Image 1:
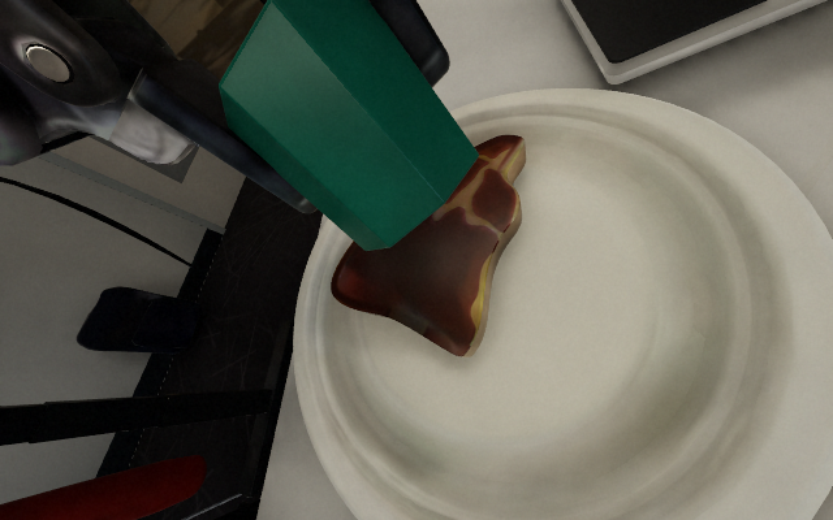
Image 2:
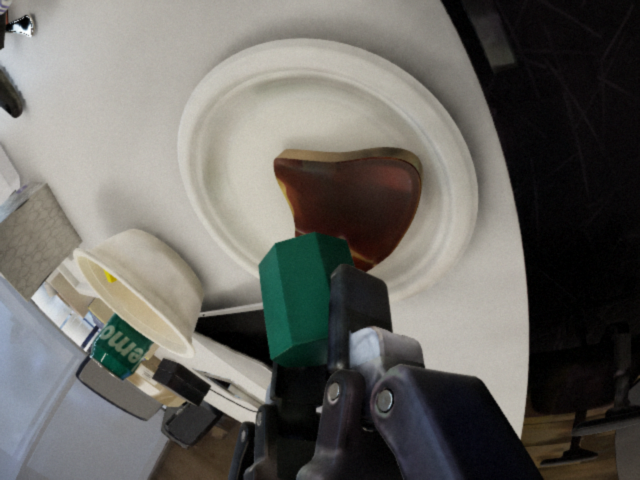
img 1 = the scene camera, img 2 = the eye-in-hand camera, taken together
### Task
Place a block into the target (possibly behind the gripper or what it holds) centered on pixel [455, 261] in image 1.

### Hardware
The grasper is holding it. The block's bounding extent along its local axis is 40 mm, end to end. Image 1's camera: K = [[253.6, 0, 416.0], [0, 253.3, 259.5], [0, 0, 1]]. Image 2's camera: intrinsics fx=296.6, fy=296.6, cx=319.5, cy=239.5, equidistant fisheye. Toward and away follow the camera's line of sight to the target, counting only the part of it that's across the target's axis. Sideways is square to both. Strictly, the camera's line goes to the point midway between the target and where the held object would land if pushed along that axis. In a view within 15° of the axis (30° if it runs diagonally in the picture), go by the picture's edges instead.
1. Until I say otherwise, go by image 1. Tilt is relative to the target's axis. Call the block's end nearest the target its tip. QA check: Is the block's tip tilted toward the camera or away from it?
The tip is tilted 32° toward the camera.

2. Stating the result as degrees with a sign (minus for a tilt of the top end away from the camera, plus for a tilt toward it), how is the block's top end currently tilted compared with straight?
-32°

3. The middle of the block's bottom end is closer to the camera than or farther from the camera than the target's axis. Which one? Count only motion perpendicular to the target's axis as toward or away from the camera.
Farther

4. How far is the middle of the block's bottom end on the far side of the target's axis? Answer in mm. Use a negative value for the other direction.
9.8

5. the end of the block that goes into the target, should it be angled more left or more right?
left

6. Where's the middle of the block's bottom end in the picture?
[417, 199]

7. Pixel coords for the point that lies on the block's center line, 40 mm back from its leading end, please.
[293, 62]

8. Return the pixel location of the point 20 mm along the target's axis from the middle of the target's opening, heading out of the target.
[431, 234]

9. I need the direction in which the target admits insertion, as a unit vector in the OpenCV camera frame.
[0.44, 0.37, 0.82]

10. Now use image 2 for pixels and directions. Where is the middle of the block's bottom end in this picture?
[305, 261]

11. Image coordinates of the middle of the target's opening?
[307, 212]

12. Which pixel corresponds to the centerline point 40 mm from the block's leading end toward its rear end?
[326, 352]

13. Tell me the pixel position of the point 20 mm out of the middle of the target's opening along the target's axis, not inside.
[290, 240]

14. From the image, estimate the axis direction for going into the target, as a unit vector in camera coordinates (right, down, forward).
[0.33, -0.66, 0.68]

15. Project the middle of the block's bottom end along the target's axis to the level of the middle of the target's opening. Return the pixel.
[323, 226]

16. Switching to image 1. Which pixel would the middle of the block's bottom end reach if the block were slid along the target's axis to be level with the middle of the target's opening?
[447, 236]

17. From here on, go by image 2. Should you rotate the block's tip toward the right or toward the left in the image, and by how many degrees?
Toward the right, 32°

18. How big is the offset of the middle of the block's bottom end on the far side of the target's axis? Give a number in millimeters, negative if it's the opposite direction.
3.2
